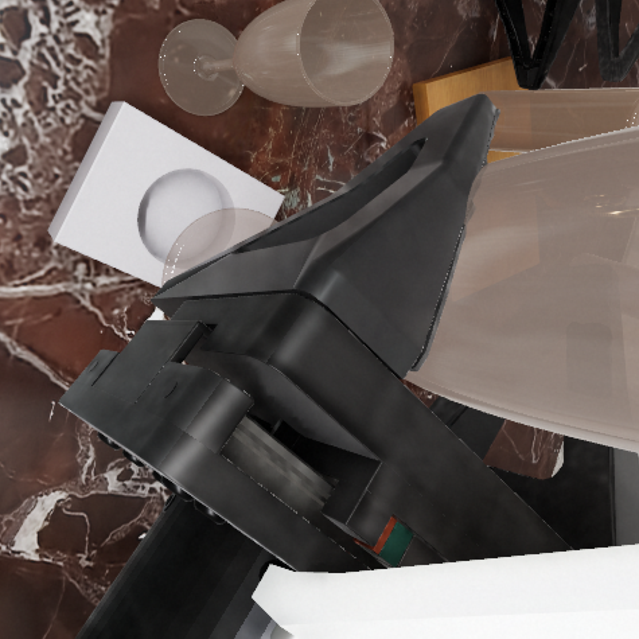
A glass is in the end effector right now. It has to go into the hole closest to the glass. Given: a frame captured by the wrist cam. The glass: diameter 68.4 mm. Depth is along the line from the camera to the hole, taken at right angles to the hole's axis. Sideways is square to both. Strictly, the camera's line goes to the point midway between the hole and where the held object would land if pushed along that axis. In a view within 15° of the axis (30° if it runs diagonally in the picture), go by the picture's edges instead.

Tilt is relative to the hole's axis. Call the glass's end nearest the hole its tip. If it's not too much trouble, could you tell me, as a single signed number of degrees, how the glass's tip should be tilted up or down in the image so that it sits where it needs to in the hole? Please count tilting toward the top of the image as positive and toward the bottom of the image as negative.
+12°
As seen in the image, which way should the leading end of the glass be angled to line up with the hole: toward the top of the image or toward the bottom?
top
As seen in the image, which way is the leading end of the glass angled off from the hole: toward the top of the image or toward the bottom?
bottom
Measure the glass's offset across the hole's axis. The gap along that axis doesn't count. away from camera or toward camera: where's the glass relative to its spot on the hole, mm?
toward camera, 29.9 mm
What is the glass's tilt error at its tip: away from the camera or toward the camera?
The tip is off by 8° away from the camera.
